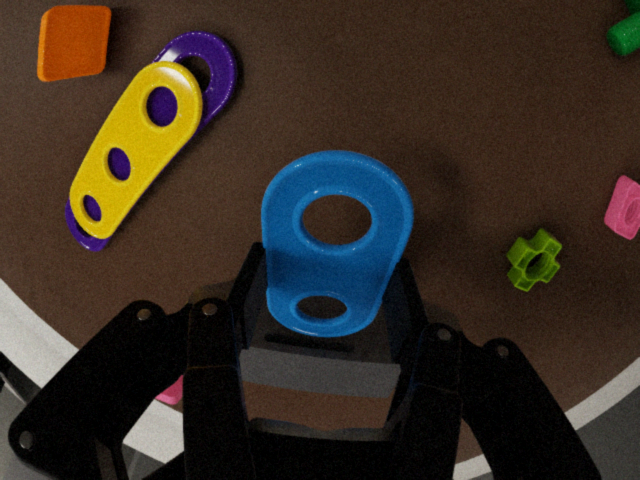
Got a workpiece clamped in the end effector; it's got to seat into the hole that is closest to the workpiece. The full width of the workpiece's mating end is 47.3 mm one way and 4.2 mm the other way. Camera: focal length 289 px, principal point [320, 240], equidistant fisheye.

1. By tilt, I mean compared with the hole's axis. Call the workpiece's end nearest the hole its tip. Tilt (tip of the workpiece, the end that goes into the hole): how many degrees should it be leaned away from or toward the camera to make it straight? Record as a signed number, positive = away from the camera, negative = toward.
-11°

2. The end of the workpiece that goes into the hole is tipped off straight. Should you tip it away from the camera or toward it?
toward

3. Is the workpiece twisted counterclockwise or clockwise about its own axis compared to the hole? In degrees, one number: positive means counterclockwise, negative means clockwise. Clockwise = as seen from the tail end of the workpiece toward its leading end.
1

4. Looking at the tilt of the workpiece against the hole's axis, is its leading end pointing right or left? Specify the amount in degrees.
0 degrees

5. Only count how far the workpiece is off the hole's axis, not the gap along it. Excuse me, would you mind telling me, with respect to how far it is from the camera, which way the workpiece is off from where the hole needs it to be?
Too far from the camera

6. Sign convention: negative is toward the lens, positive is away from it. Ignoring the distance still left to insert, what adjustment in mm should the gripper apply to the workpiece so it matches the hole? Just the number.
-3.5
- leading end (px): [317, 334]
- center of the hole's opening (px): [309, 343]
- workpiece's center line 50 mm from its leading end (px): [327, 275]
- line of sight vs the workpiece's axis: 29 degrees
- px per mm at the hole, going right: 1.8
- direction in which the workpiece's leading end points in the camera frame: [-0.09, 0.73, 0.68]
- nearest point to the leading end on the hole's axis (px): [310, 338]
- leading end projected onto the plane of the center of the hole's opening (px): [316, 339]
